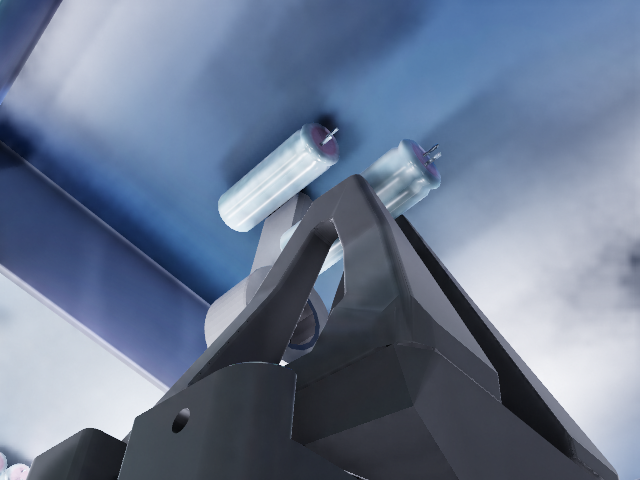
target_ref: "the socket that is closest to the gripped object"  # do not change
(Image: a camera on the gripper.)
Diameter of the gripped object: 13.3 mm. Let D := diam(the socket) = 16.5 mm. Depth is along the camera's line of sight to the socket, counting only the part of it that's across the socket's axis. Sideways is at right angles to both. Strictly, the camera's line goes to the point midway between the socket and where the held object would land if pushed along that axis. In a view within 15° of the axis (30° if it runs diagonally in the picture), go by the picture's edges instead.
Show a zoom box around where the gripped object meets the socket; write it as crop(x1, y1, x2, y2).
crop(130, 90, 430, 390)
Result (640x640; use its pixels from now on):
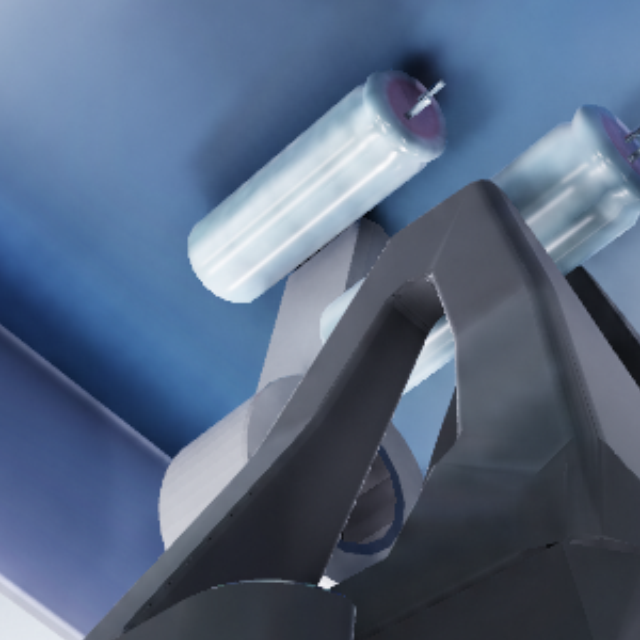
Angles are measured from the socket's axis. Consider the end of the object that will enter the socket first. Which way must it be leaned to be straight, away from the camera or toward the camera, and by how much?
Away from the camera, 12.5°
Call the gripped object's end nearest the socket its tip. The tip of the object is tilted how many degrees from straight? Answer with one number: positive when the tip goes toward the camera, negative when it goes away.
+12.5°
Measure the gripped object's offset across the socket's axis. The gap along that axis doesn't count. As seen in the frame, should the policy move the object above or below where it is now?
Below
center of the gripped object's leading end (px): (356, 357)
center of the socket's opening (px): (343, 479)
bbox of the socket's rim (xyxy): [288, 416, 395, 544]
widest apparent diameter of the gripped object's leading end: 116 px
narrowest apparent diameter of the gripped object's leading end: 49 px
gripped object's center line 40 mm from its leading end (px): (625, 151)
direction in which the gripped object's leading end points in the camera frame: [-0.73, 0.56, 0.39]
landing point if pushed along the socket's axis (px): (302, 396)
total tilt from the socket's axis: 12.6°
